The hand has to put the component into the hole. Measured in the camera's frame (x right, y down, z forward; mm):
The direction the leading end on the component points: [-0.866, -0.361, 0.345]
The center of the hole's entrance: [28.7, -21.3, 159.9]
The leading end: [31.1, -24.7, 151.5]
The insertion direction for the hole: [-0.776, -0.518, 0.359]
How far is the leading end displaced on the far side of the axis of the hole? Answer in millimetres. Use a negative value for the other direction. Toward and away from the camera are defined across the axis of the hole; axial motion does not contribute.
-7

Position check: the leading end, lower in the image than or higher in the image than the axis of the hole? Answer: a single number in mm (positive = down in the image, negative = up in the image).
-6

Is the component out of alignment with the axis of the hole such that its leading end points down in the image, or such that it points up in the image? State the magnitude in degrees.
down, 10°
